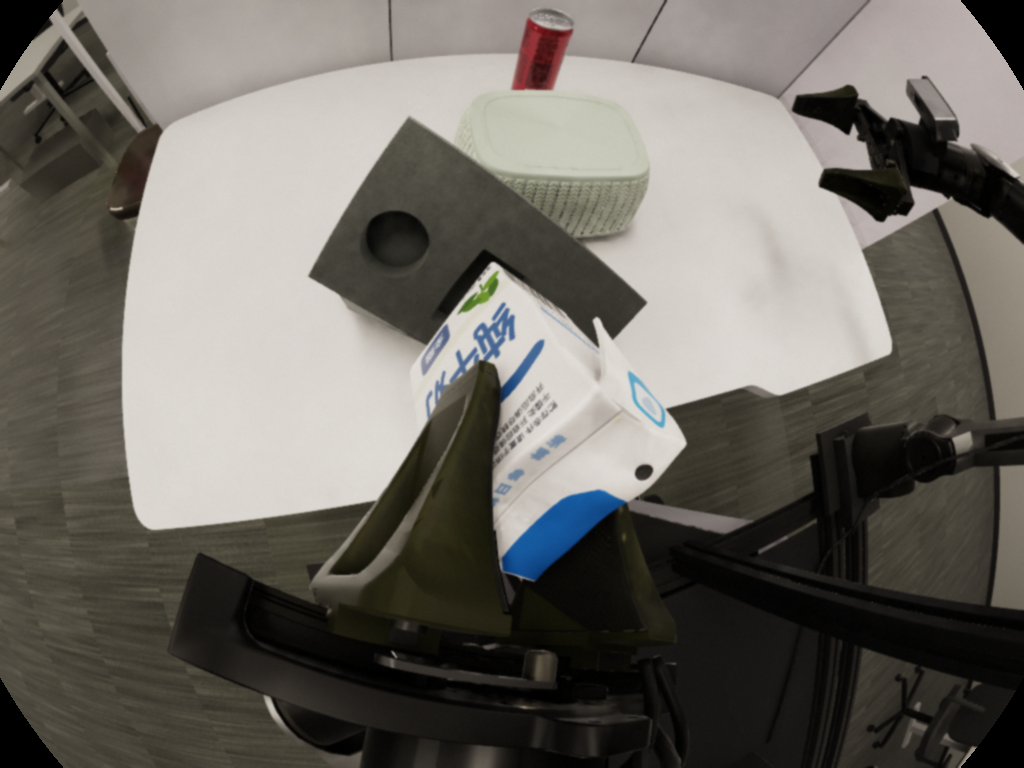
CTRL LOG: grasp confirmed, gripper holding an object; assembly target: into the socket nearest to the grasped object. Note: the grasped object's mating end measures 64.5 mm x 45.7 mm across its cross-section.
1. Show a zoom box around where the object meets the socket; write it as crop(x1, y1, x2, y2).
crop(170, 40, 790, 660)
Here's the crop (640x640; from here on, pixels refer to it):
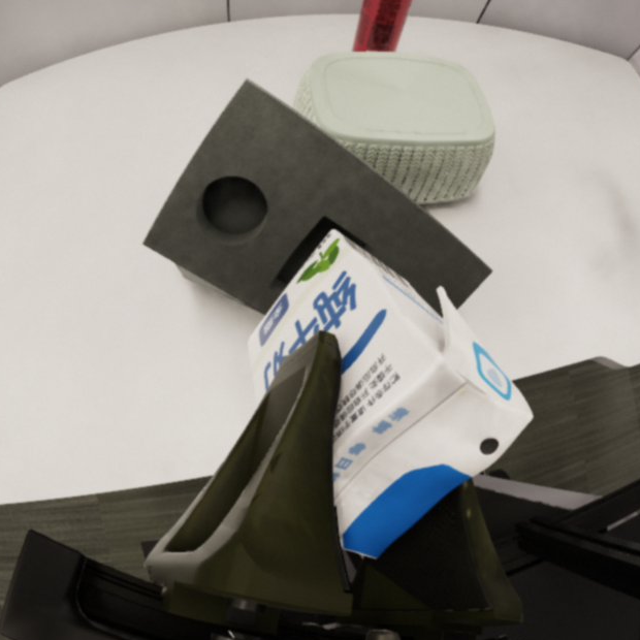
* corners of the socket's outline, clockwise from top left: (322, 212), (377, 251), (320, 319), (267, 287)
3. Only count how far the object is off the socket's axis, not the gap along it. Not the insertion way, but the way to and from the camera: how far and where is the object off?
26 mm too close to the camera
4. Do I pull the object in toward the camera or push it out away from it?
Push it out away from the camera, 26 mm.
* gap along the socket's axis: 104 mm
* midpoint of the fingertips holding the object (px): (377, 384)
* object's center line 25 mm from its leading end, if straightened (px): (331, 335)
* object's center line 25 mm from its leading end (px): (335, 331)
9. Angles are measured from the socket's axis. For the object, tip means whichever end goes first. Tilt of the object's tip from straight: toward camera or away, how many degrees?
Away, 3°
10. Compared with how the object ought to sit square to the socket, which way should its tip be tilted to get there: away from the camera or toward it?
Toward it
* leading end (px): (325, 307)
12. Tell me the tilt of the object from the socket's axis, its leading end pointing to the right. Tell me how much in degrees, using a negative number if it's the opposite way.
-5
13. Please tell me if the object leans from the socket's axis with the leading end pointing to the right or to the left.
left
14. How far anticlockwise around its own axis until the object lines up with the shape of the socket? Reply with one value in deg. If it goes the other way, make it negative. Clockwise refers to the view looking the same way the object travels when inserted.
1
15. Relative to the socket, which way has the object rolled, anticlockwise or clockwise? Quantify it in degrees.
1 deg clockwise
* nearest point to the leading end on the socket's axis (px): (340, 351)
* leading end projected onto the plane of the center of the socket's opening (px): (311, 235)
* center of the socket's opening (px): (321, 269)
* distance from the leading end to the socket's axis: 26 mm
